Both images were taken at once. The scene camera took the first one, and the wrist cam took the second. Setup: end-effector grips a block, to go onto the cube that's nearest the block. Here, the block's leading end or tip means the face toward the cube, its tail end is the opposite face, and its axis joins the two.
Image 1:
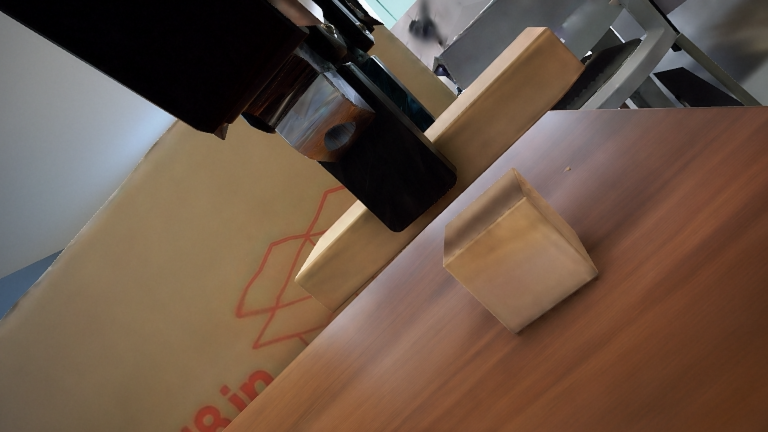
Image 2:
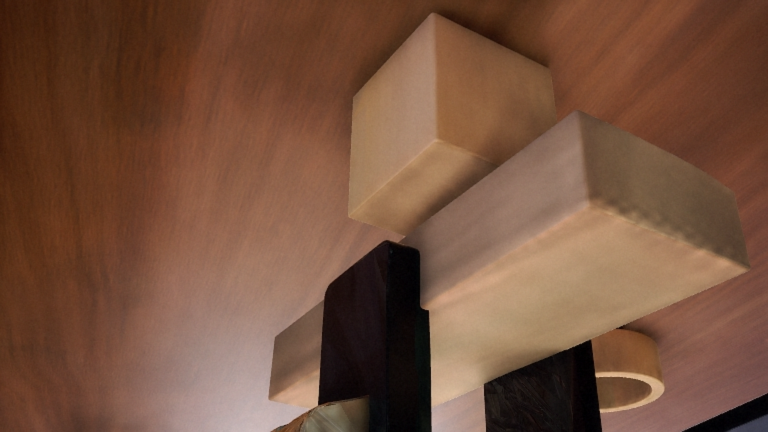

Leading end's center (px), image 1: (447, 191)
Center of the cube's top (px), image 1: (479, 213)
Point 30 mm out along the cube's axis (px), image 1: (404, 138)
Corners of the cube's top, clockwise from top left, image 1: (443, 226), (513, 164), (526, 196), (440, 267)
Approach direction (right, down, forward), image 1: [0.72, 0.68, 0.16]
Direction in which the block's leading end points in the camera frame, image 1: [0.73, 0.67, 0.16]
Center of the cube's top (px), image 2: (454, 206)
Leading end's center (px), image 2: (459, 269)
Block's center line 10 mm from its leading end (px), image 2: (461, 322)
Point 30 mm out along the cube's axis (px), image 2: (459, 365)
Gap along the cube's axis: 11 mm
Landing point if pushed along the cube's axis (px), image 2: (457, 213)
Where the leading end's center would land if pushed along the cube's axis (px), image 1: (475, 219)

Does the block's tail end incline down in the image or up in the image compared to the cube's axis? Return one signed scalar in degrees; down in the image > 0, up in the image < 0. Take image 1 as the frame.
1

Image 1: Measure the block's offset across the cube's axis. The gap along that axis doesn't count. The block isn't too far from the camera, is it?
No, it isn't.

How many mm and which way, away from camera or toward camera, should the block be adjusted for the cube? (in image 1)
2 mm away from the camera.

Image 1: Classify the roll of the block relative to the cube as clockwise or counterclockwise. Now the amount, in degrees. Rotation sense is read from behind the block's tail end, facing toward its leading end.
Counterclockwise, 1°

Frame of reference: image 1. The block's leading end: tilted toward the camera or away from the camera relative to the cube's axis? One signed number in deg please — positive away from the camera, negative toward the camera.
0

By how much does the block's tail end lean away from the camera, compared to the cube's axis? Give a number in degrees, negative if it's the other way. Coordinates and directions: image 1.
0

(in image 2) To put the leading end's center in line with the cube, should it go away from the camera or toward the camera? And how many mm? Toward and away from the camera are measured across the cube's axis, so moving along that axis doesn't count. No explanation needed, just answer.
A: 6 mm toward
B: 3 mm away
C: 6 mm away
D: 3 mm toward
D

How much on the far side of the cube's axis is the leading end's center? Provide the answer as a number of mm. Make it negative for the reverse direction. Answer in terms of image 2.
3
